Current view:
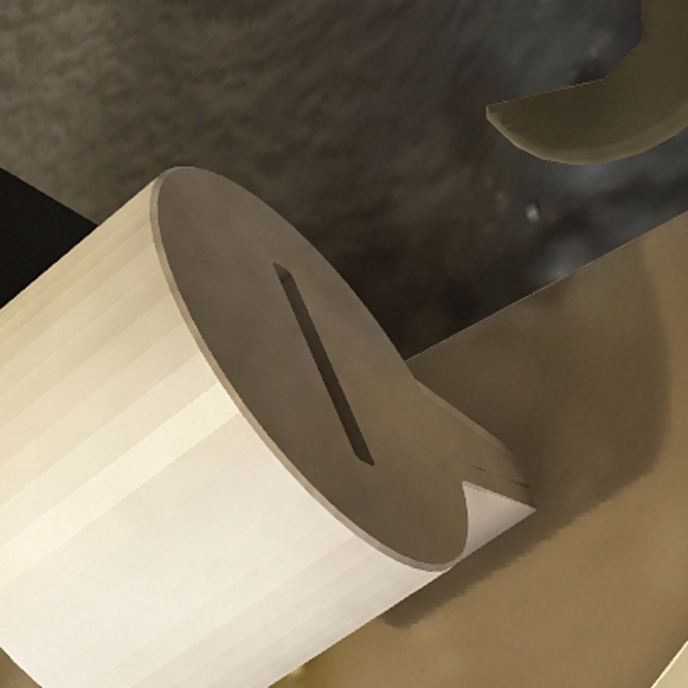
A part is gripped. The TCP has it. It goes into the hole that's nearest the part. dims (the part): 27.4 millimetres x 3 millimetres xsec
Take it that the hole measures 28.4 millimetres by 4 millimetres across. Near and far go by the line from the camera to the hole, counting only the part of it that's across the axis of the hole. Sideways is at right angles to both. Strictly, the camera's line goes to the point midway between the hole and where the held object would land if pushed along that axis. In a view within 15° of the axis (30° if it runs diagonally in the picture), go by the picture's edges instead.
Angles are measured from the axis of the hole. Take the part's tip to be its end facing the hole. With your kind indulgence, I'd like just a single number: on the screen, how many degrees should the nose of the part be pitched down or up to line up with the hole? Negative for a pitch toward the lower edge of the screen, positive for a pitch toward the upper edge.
-24°

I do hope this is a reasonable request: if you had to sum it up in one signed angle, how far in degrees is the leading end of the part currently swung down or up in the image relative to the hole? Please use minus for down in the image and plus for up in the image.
+24°

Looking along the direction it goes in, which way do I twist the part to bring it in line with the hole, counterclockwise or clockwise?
Twist it 2° clockwise.

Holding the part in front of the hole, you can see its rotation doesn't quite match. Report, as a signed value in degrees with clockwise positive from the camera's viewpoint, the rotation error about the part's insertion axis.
-2 degrees

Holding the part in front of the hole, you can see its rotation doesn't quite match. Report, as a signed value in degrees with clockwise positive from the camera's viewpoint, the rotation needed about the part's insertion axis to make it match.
+2 degrees

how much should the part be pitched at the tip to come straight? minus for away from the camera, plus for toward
+14°

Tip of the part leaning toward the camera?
No

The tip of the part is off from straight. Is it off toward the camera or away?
away

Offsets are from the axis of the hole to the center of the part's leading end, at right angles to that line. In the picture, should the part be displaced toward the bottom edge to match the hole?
Yes

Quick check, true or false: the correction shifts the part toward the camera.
False

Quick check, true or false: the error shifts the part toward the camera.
True

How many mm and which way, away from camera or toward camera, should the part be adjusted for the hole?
12.2 mm away from the camera.
